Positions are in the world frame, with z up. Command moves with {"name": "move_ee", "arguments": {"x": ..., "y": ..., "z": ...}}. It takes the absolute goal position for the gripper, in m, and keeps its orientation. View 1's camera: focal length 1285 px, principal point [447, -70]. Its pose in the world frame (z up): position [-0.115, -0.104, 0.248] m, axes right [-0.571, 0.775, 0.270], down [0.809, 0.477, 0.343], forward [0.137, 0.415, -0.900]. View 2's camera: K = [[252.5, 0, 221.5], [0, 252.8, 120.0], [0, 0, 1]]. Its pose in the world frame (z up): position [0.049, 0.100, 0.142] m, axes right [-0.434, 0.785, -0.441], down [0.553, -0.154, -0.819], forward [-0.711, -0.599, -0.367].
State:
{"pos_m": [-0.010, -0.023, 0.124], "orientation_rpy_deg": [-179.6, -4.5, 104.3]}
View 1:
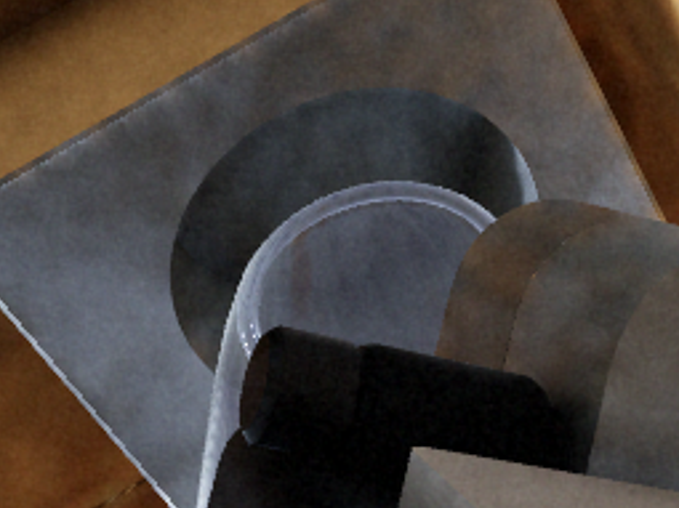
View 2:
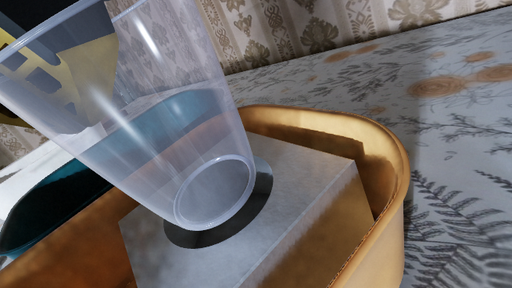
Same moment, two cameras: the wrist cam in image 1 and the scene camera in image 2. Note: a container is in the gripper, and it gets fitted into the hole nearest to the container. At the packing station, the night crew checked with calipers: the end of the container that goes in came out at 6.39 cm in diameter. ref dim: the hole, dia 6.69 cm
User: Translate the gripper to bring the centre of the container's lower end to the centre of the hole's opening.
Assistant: {"name": "move_ee", "arguments": {"x": -0.013, "y": -0.027, "z": 0.118}}
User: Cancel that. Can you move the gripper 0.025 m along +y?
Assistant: {"name": "move_ee", "arguments": {"x": -0.010, "y": 0.002, "z": 0.124}}
